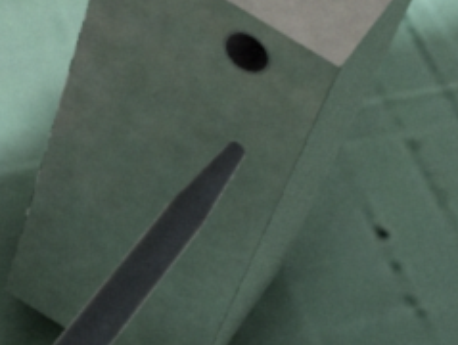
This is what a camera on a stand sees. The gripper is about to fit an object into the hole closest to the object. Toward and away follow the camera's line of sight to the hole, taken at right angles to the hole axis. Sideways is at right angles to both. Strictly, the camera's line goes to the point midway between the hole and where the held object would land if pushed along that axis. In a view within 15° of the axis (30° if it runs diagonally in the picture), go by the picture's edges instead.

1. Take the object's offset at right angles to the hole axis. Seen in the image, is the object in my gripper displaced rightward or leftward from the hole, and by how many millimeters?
Rightward, 6 mm

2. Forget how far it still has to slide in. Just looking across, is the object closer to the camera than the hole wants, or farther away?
farther away
